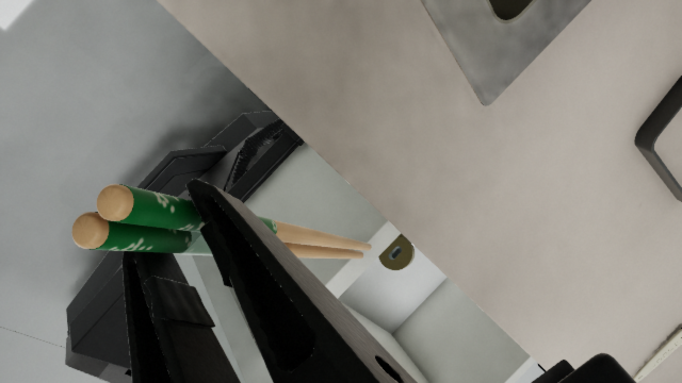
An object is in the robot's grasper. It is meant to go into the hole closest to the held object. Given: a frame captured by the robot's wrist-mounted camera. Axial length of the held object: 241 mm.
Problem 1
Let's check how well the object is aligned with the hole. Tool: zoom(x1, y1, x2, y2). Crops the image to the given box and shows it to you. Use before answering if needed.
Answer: zoom(310, 190, 420, 300)
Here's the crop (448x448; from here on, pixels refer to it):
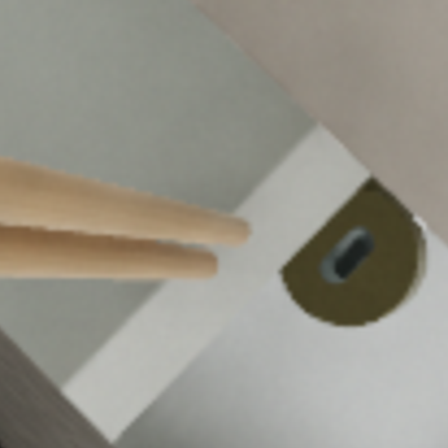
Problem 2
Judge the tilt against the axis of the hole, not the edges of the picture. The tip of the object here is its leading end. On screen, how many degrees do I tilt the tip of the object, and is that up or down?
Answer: 1.5°, up
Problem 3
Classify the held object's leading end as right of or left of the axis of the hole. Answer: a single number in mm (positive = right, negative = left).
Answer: -8
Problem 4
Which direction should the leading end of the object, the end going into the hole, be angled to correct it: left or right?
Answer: left
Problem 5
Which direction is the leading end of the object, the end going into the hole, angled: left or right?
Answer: right
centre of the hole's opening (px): (347, 255)
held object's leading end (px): (221, 248)
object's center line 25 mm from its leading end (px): (186, 243)
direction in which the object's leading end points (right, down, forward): [0.25, 0.14, 0.96]
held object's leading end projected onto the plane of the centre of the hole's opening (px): (309, 248)
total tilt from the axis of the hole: 3.5°
